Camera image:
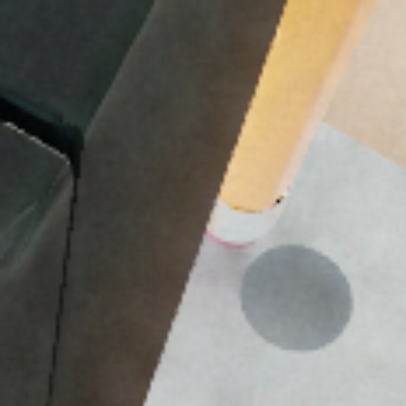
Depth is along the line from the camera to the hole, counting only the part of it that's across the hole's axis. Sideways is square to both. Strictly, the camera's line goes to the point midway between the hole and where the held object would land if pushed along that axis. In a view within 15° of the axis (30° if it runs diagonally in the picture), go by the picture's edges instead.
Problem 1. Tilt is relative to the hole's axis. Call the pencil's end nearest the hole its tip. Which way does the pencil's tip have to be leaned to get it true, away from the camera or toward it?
Toward

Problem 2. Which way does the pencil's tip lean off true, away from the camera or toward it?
Away

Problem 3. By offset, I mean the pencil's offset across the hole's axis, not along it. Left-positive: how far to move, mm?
-9 mm

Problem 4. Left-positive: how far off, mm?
9 mm

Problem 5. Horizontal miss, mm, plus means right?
-9 mm

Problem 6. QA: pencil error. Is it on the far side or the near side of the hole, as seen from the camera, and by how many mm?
Far side, 3 mm

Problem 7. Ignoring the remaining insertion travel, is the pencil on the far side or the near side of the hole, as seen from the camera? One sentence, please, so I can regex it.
It is on the far side.
